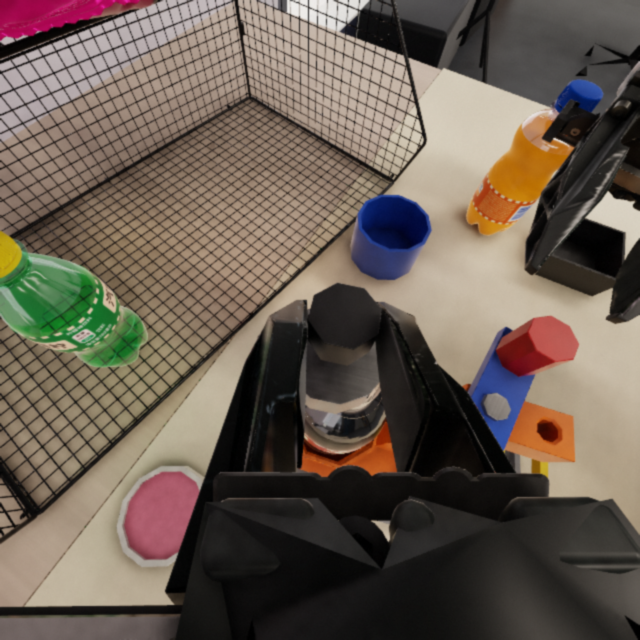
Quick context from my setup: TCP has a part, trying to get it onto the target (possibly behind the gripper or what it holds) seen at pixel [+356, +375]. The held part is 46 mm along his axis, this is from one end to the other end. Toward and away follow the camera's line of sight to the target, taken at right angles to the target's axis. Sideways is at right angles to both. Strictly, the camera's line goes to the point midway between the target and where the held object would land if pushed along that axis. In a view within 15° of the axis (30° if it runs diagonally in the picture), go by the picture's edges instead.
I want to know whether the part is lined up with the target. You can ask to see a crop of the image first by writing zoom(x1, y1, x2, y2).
zoom(240, 290, 440, 490)
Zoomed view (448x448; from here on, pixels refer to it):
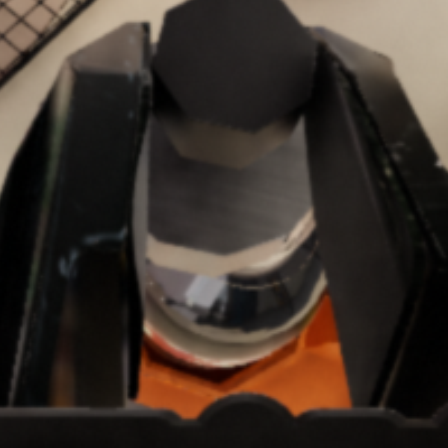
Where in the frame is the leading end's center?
(205, 168)
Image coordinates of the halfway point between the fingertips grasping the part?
(222, 41)
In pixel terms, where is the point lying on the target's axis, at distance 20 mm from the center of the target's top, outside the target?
(278, 163)
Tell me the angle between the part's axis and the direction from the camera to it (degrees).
19 deg
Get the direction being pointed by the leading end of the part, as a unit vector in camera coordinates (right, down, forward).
[-0.05, 0.44, 0.89]
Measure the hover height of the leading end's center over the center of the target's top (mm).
12 mm
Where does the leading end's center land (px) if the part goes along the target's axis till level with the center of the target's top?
(200, 185)
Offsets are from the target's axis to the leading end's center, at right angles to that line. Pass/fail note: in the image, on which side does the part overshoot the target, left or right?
Left
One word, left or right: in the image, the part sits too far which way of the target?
left
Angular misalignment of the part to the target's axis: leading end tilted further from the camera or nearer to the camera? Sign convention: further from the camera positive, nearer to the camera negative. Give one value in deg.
-1
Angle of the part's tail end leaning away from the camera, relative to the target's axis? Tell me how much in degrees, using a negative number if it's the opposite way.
1
